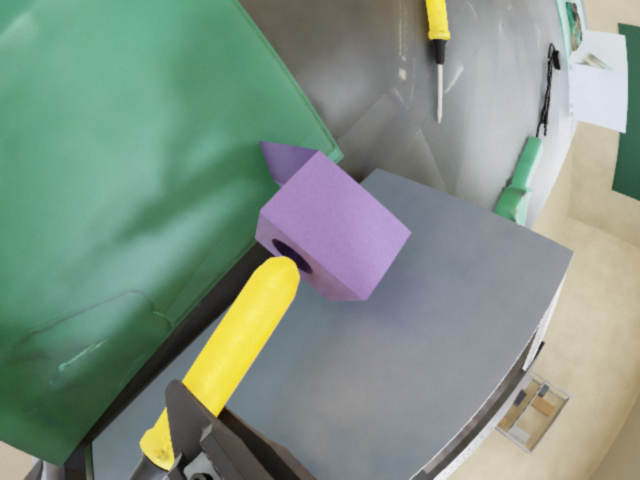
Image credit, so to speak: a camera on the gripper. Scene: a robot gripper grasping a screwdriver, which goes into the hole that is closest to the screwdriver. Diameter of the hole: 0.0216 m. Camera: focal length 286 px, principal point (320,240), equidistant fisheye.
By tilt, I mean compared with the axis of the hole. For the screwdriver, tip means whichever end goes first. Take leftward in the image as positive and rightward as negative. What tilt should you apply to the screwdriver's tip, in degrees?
-4.7°
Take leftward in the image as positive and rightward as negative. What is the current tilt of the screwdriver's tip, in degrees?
4.7°
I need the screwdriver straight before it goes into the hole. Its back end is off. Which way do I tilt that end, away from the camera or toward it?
Away from the camera.
